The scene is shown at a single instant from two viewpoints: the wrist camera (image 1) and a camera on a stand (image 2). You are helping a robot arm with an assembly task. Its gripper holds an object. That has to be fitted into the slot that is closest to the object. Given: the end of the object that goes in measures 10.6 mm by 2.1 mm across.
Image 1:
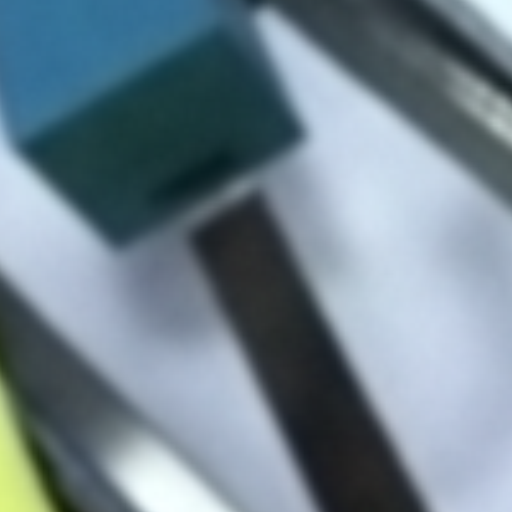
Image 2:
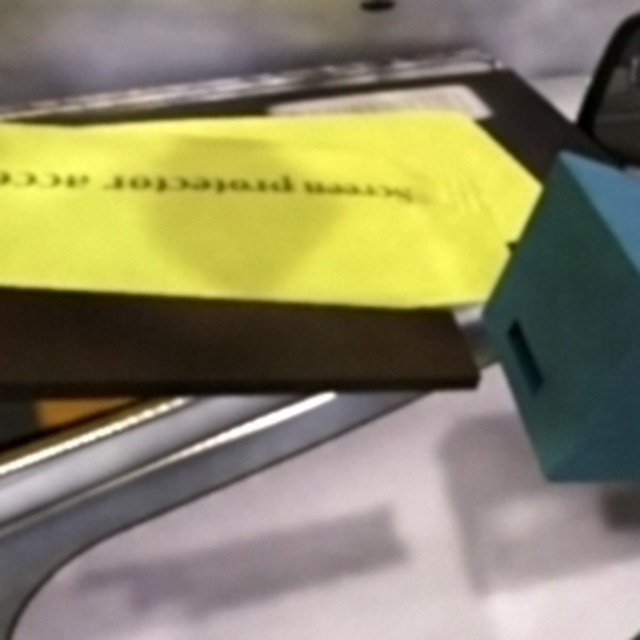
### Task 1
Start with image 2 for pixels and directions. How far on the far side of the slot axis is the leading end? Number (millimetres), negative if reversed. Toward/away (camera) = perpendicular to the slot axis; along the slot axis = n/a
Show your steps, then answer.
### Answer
Image 2: leading end at (466, 349), slot at (524, 356)
Image 1: leading end at (223, 211), slot at (191, 178)
Let g be the gap along the axis, d the offset away from image 2's camera, and s the offset downward in image 2
s ≈ -0.1 mm
In image 2 it looks 6.4 mm out along the axis: 0.88 g + 0.48 d = 6.4
In image 1 it looks 2.2 mm across the axis (right is positive): -0.6 d + 0.8 s = 2.2
Solving: g = 9.3 mm, d = -3.8 mm
So: -3.8
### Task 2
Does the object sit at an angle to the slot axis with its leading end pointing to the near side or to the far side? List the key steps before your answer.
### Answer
If it were straight, the object would be seen about 66° from end-on
It's seen about 68° from end-on
Its rear end leans 68 - 66 = 2° to the far side, so its leading end points to the near side
So: Near side
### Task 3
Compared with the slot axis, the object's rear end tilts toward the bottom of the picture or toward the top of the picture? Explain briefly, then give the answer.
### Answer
Leading end at (466, 349)
30 mm back along its center line: (123, 345)
If it were straight, that would be at (127, 310)
The difference has a component of 35.2 px toward the bottom of the picture
At about 12.11 px/mm, that's 35.2 / 12.11 = 2.9 mm
Its rear end leans asin(2.9 / 30) = 6° that way, so its leading end points toward the top of the picture
So: Down
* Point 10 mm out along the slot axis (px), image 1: (214, 237)
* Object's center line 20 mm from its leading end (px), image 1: (289, 341)
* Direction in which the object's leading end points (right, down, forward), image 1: [-0.45, -0.69, 0.57]
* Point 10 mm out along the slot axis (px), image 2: (447, 348)
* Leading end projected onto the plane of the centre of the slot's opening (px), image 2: (540, 357)
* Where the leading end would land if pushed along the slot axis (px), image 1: (201, 156)
